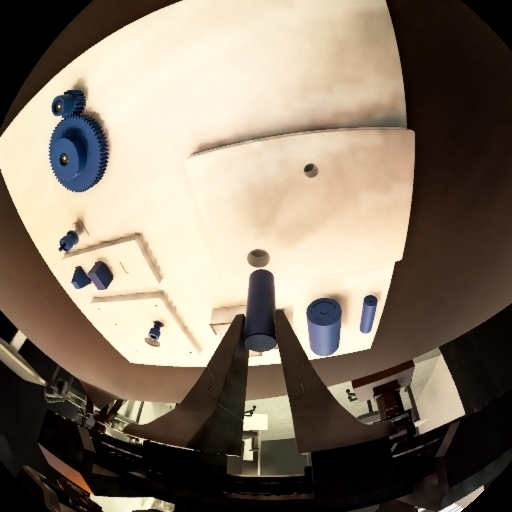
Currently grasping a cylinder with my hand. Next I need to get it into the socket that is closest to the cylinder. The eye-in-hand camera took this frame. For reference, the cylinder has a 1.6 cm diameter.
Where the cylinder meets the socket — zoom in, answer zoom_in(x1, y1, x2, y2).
zoom_in(170, 210, 340, 380)
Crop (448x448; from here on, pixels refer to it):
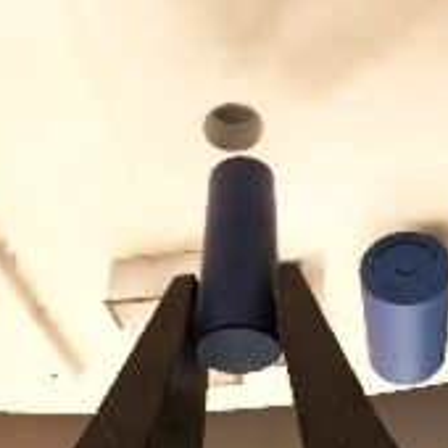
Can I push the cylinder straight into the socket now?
Not yet. Move the cylinder 2.4 mm left and 3.5 mm away from the camera. Then slide it straight in.
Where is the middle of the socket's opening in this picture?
(233, 128)
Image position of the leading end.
(241, 181)
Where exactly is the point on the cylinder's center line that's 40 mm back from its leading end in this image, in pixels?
(238, 313)
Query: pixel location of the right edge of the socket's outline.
(263, 128)
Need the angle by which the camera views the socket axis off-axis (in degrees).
36 deg
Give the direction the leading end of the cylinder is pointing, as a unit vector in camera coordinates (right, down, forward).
[0.03, -0.55, 0.83]
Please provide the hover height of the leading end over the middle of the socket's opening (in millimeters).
26.2 mm
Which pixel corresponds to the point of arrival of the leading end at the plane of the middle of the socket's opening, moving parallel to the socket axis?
(242, 118)
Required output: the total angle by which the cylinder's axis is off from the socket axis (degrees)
2 deg
